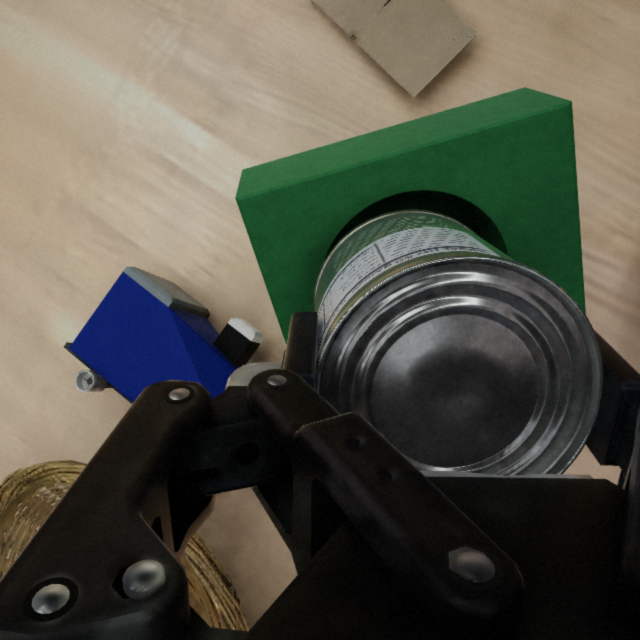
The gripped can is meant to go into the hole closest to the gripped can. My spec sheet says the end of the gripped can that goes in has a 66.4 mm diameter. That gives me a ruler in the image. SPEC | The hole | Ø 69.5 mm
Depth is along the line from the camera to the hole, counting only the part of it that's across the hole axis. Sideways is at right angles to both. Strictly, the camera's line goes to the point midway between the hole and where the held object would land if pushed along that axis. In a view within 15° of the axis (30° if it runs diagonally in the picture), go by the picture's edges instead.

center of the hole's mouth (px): (415, 284)
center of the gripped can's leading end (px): (407, 304)
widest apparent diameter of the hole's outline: 193 px
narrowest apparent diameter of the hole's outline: 169 px
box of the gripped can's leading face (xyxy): [313, 209, 501, 389]
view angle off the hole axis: 27°
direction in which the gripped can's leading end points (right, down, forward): [-0.01, -0.32, 0.95]
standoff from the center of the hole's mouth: 0.011 m
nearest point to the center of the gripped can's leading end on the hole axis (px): (421, 296)
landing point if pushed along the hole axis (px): (402, 291)
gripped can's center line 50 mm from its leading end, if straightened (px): (442, 383)
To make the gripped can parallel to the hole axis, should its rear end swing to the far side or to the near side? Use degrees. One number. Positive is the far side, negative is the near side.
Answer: 9
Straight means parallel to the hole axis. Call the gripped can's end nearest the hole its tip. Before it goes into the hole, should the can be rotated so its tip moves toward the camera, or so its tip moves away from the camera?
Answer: It should be rotated so its tip moves toward the camera.
